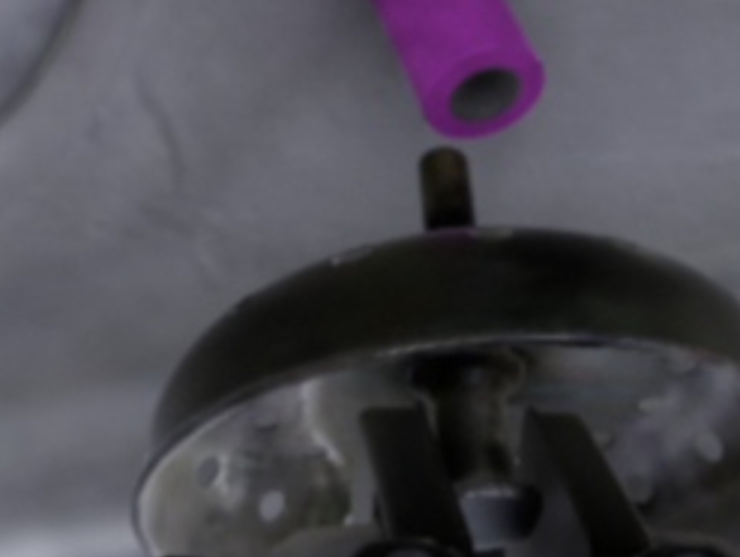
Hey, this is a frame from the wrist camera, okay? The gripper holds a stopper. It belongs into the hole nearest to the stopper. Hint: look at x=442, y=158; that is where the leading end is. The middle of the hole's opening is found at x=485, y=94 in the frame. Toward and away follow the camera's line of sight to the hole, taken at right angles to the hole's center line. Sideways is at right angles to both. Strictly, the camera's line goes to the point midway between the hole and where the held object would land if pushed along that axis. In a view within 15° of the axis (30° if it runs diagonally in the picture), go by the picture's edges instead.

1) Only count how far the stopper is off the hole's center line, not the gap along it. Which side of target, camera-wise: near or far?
Far.

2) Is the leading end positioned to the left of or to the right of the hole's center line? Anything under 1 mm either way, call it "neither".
Left

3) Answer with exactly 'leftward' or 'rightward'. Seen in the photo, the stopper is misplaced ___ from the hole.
leftward

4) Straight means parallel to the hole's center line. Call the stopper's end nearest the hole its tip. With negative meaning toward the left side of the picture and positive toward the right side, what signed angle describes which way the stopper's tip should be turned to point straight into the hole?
-14°

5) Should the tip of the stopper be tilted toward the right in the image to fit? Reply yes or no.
no

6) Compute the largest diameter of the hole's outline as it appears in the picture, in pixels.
67 px

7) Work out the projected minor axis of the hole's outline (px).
42 px

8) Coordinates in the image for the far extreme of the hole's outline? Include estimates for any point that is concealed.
x=493, y=113

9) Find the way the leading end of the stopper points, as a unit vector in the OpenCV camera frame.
[-0.01, -0.88, 0.47]

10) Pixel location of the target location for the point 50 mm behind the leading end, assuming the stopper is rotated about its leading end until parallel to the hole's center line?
x=582, y=482
